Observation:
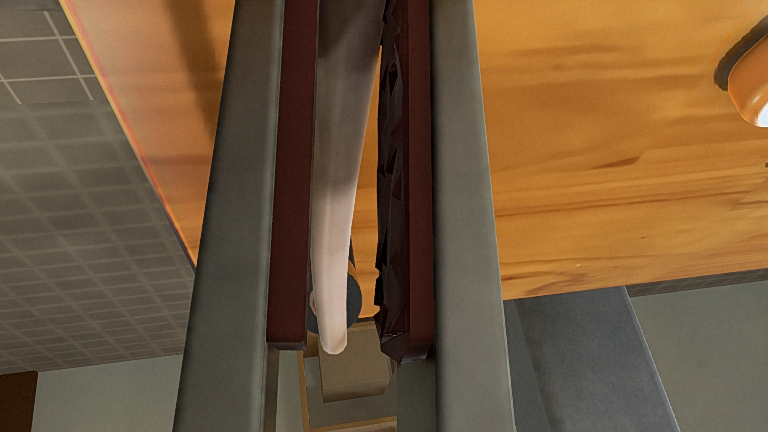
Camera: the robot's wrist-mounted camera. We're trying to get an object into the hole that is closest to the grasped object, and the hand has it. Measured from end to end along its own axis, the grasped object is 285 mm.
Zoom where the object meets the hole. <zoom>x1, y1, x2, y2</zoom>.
<zoom>230, 240, 420, 430</zoom>
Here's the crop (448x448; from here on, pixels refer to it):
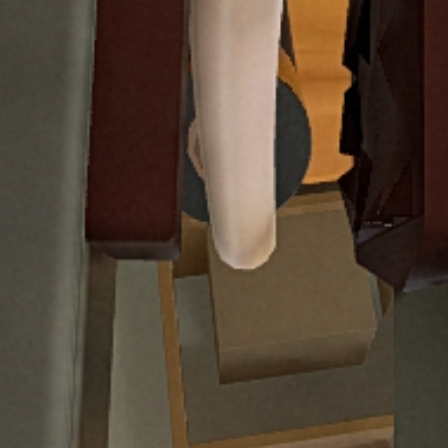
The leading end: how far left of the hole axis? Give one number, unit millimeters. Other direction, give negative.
-2
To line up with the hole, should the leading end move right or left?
Left
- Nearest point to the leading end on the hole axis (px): (226, 177)
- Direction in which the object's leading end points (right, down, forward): [-0.06, 0.45, 0.89]
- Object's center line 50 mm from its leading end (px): (237, 118)
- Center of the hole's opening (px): (229, 144)
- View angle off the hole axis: 11 deg
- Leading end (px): (244, 238)
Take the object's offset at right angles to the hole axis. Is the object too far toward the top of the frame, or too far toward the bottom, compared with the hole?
Too far toward the bottom
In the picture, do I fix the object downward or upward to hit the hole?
Fix it upward in the picture.
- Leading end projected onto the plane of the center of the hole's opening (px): (245, 198)
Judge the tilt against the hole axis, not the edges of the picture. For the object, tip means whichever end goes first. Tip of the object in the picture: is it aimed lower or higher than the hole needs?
lower
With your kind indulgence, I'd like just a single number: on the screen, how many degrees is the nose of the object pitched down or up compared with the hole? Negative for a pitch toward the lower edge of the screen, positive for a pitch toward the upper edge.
-29°
